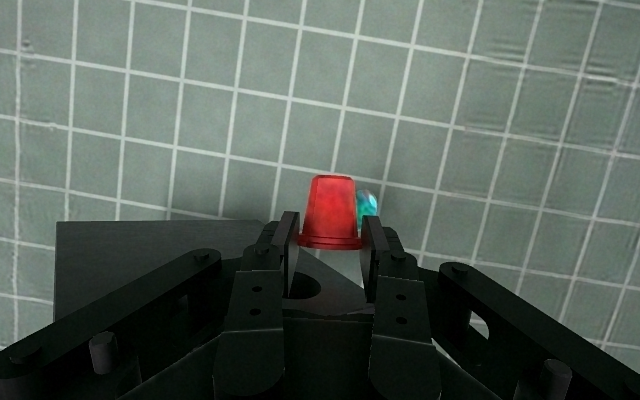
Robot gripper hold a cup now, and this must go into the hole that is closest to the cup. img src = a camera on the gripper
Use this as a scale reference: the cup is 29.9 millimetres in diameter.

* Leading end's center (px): (329, 245)
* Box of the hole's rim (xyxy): [255, 269, 321, 299]
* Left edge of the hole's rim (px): (255, 277)
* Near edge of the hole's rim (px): (284, 298)
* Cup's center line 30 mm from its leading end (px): (333, 180)
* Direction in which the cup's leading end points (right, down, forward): [-0.06, 1.00, -0.02]
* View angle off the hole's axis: 66 degrees
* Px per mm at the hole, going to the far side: 0.9
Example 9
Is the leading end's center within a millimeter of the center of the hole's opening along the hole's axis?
No
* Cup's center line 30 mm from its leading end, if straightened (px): (340, 181)
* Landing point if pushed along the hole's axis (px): (321, 289)
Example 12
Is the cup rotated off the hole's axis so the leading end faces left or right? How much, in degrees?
Right, 6 degrees
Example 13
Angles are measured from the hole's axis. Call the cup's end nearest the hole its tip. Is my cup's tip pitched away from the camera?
No.
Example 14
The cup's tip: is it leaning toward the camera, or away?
toward
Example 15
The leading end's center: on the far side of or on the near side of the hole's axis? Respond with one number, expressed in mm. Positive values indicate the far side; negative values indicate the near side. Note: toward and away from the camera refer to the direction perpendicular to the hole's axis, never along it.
0
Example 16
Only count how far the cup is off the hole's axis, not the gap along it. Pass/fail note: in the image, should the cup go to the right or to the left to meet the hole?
To the left
